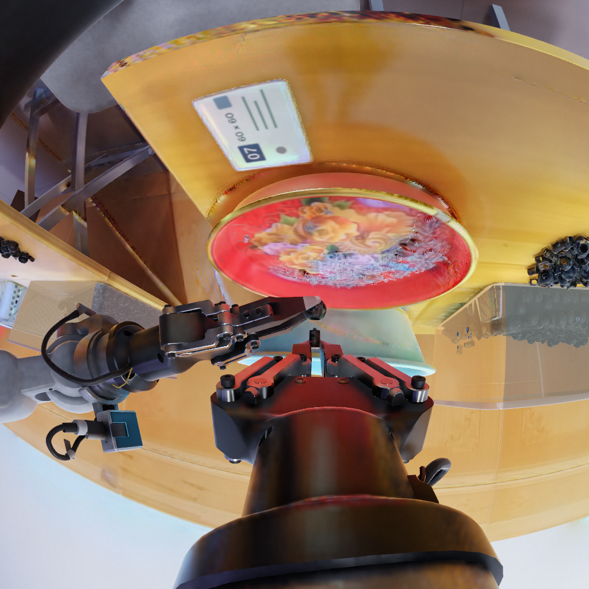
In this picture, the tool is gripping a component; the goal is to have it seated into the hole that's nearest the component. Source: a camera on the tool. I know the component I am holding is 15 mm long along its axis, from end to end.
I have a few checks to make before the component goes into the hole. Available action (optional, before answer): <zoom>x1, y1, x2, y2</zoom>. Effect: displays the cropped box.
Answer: <zoom>250, 280, 350, 380</zoom>
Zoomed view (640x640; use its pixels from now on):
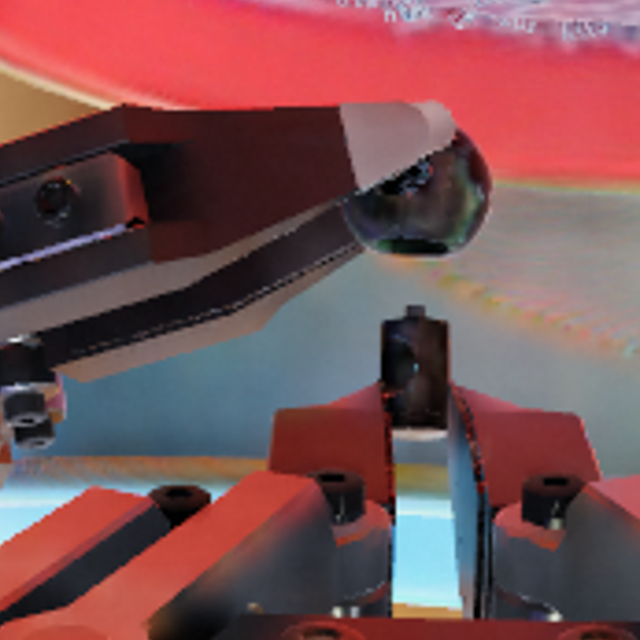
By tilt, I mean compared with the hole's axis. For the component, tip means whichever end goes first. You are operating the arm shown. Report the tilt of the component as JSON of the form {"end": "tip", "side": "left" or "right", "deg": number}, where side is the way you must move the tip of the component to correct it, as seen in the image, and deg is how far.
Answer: {"end": "tip", "side": "right", "deg": 4}
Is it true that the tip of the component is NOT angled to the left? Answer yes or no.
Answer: no
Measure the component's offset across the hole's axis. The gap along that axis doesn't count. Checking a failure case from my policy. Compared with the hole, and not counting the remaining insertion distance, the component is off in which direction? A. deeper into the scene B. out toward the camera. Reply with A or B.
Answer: A
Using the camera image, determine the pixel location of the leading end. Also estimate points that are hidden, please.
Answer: [415, 307]
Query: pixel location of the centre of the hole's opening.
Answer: [411, 247]
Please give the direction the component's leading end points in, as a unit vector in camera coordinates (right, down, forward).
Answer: [0.02, -0.95, 0.31]
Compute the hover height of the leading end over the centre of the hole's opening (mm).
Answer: 6 mm
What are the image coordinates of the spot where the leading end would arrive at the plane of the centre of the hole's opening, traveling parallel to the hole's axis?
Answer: [419, 255]
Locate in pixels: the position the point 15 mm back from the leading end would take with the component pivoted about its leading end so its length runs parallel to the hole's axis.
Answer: [405, 431]
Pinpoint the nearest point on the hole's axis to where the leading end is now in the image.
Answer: [407, 299]
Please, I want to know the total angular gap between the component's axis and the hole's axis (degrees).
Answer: 4°
